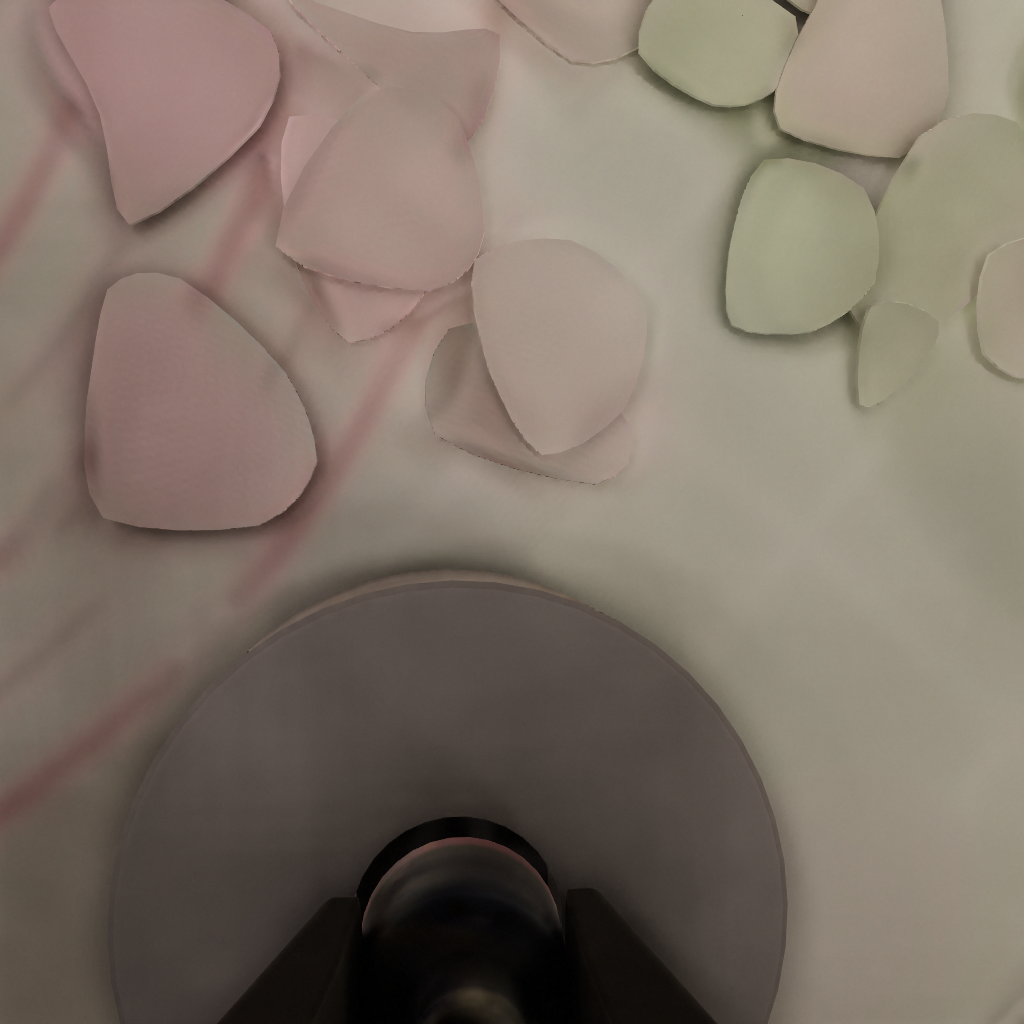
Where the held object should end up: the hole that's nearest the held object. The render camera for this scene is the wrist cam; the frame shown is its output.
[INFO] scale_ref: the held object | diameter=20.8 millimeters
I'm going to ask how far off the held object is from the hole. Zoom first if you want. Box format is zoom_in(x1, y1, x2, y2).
zoom_in(260, 574, 710, 1024)
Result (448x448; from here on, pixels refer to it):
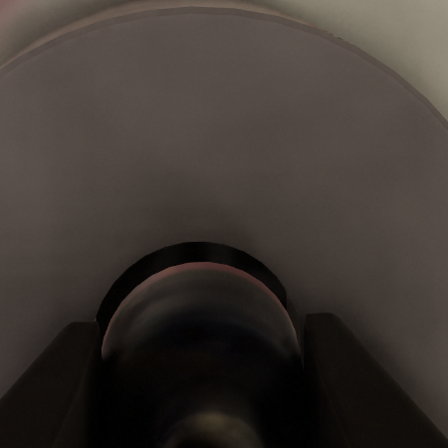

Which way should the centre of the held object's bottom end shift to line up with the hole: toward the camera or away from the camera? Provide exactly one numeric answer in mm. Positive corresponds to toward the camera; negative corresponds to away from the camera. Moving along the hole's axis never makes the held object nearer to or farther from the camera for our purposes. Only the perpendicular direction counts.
+0.3

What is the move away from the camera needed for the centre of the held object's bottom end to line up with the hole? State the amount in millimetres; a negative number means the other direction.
-0.3

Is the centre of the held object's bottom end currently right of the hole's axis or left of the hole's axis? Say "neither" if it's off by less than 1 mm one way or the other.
neither

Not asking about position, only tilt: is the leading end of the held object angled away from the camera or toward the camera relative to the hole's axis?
away

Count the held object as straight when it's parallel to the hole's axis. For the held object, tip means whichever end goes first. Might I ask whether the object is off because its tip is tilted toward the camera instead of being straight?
No

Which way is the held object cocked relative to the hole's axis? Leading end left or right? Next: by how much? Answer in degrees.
right, 1°

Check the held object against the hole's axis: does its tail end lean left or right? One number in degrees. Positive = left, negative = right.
+1

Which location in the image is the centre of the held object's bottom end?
[200, 361]

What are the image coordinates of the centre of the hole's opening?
[196, 346]

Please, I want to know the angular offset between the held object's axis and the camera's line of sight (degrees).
16°

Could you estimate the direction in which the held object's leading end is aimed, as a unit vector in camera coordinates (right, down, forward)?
[-0.07, 0.08, 0.99]

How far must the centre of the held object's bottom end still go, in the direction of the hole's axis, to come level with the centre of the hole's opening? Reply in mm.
3.6 mm

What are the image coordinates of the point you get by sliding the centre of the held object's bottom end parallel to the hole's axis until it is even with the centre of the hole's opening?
[198, 349]
